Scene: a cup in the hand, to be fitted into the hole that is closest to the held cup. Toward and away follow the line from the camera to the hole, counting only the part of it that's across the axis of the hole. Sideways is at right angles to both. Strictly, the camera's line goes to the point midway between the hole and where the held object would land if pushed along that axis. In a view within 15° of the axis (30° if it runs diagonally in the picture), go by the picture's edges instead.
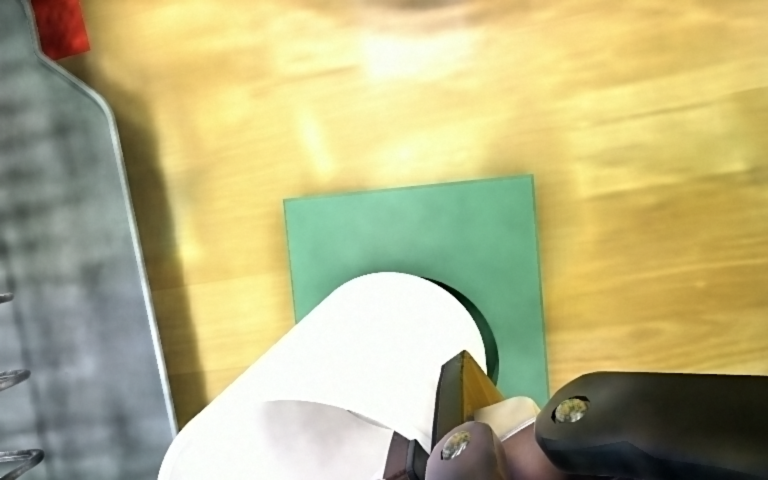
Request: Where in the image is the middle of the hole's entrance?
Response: (410, 361)
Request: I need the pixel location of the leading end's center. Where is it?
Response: (394, 355)
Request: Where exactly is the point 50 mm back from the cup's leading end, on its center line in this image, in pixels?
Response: (359, 445)
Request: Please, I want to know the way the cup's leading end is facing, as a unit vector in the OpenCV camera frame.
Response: [0.21, -0.25, 0.95]
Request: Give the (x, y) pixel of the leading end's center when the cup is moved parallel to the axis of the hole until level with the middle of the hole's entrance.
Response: (401, 343)
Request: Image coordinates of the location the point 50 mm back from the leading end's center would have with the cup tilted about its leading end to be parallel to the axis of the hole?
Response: (364, 412)
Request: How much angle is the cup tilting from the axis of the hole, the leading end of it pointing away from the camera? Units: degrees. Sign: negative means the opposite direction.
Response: -11
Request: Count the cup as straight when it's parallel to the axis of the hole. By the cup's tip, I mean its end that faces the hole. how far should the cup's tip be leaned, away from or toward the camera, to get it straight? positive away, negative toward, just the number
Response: +11°
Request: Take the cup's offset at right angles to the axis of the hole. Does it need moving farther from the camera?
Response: Yes.
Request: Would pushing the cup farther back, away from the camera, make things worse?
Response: No
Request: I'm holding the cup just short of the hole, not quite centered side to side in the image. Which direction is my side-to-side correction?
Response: Rightward.
